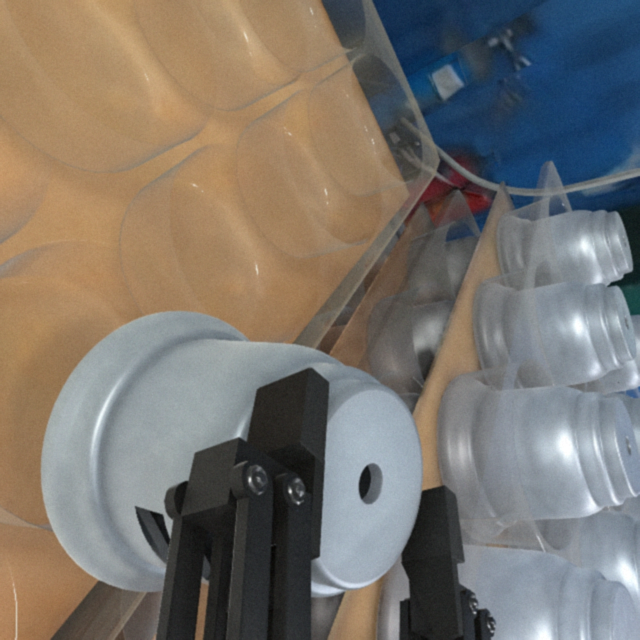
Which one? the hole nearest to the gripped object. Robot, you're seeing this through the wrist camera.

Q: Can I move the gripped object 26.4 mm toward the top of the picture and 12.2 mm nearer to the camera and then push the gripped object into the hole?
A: No. Swing the gripped object's rear end 10° toward the top of the picture and 5° further from the camera, pivoting on its leading end. Then make that move, and guide it straight in.
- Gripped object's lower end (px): (178, 445)
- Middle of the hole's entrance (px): (108, 379)
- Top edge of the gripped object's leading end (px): (171, 311)
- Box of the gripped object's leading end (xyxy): [38, 311, 276, 589]
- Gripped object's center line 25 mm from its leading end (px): (224, 454)
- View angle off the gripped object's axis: 35°
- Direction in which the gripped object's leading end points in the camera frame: [-0.74, 0.04, 0.67]
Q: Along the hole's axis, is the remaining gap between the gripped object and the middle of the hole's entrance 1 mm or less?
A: No
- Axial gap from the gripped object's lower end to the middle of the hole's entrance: 17.1 mm
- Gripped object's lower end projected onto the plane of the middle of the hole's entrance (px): (148, 448)
